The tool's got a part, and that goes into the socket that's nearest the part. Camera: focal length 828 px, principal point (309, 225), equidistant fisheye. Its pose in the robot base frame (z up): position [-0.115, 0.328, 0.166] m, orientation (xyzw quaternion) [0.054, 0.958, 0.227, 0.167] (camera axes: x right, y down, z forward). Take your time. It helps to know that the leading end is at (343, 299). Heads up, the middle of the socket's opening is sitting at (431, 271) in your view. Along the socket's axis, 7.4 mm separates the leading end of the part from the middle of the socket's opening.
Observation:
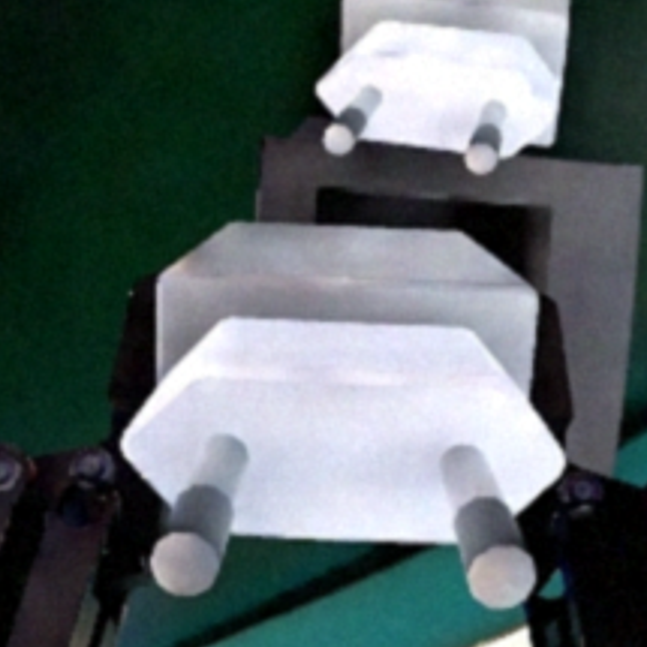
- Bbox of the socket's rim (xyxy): [304, 184, 553, 354]
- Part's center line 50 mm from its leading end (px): (343, 398)
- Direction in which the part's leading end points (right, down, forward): [0.04, -0.10, 0.99]
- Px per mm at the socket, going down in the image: 6.1
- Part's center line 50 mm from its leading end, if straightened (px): (358, 354)
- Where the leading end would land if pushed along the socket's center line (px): (341, 294)
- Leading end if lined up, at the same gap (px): (437, 274)
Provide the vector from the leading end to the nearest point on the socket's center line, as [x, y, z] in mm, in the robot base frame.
[-13.9, -0.8, -5.8]
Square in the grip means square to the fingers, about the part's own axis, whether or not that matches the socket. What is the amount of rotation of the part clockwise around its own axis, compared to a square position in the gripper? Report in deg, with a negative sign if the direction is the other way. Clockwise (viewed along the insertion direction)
0
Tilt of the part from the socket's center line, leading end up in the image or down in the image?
Up
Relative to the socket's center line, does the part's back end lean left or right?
Left
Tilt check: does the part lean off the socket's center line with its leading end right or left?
Right
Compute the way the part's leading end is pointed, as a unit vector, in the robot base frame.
[0.30, 0.33, -0.89]
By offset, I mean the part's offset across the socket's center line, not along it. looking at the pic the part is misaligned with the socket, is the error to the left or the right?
to the left
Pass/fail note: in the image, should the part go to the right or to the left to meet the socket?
To the right
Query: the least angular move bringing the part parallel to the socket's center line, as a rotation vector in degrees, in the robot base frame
[5, -2, 1]
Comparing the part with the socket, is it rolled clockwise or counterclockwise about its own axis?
Counterclockwise
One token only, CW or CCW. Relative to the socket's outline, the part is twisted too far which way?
CCW
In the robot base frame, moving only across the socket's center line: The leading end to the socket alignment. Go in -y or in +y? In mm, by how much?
-y, 0.8 mm
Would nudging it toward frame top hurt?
No
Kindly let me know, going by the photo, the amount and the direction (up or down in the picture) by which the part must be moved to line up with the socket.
Up, 3.7 mm
